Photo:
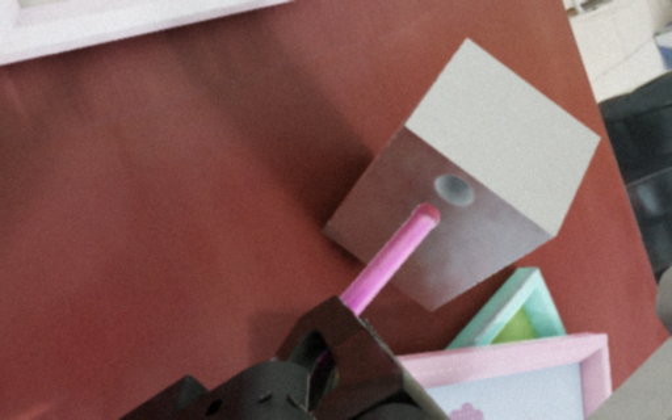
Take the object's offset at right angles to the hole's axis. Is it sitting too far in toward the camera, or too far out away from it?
Too far in toward the camera
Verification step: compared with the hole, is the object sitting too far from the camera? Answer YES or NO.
NO
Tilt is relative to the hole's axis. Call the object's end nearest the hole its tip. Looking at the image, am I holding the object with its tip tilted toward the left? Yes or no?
No
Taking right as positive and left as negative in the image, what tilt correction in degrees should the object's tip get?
-8°
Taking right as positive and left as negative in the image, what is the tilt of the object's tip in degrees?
8°
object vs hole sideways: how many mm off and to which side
3 mm, left
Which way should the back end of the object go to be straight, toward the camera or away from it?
Toward the camera, by 12°.
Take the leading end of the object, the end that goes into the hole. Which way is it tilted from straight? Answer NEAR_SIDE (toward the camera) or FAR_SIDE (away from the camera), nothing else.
NEAR_SIDE
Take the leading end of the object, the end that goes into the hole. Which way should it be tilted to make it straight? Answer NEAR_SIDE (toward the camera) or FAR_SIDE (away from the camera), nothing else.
FAR_SIDE
